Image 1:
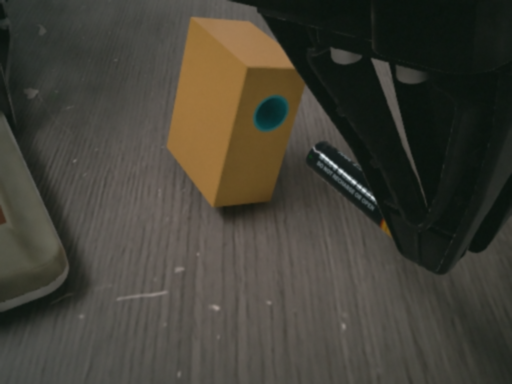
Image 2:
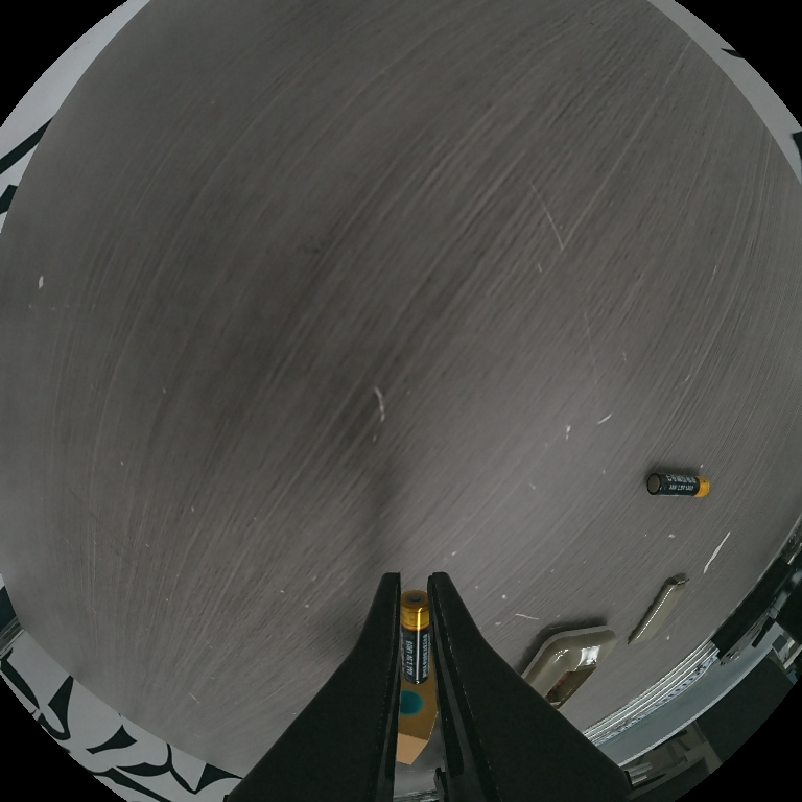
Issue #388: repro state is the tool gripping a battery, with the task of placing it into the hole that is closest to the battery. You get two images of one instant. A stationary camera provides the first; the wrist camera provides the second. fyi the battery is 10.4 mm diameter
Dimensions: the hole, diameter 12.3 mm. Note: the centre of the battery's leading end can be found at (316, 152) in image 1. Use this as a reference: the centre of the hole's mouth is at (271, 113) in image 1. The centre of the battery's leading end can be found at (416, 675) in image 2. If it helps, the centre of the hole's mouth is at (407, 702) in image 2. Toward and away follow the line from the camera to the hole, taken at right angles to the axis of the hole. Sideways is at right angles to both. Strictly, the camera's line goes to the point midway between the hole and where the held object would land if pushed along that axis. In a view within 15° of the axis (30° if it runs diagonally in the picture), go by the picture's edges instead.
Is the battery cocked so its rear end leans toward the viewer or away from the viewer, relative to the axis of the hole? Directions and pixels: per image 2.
Away
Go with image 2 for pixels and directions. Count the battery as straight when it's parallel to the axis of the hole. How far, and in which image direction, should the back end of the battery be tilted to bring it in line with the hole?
12° to the right
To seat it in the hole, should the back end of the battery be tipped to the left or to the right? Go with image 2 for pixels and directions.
right
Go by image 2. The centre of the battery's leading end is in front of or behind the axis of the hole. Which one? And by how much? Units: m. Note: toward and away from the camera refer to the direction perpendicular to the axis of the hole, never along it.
0.000 m
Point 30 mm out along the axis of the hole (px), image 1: (318, 157)
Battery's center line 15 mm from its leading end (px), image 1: (349, 179)
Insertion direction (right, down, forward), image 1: [-0.48, -0.55, 0.68]
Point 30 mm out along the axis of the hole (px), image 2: (419, 672)
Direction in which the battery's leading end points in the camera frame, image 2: [0.03, 0.99, 0.10]
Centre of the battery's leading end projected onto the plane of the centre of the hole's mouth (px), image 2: (405, 702)
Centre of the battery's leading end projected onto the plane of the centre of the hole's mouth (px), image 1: (273, 112)
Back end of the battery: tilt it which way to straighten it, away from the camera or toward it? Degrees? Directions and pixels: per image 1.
Toward the camera, 12°
